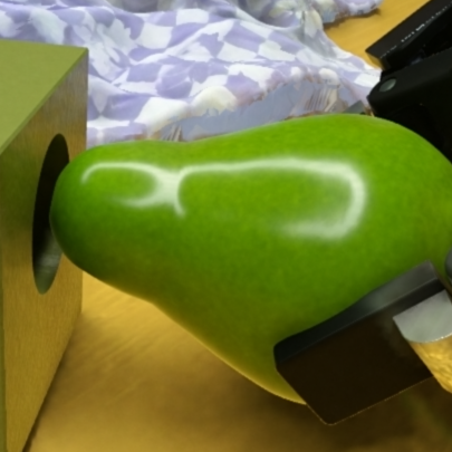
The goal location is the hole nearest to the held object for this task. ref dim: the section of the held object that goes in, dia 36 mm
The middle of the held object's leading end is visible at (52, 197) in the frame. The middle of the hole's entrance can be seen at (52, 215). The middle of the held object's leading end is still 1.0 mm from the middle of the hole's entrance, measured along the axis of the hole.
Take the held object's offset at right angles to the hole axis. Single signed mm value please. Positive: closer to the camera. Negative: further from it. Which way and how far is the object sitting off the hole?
7
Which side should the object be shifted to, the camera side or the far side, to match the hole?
The far side, 7 mm.
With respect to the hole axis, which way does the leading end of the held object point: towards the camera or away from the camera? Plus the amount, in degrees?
Towards, 12.2°
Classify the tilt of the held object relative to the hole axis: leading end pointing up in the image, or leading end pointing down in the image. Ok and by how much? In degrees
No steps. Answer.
Up, 6.4°
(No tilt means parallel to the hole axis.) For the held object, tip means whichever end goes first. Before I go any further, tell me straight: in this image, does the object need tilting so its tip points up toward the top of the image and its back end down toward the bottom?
No
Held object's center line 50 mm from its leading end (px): (262, 246)
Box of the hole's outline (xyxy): [31, 133, 70, 294]
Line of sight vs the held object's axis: 89.6°
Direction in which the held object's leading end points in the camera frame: [-0.97, -0.21, -0.12]
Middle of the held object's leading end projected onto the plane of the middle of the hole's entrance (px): (48, 196)
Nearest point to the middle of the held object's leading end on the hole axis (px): (56, 215)
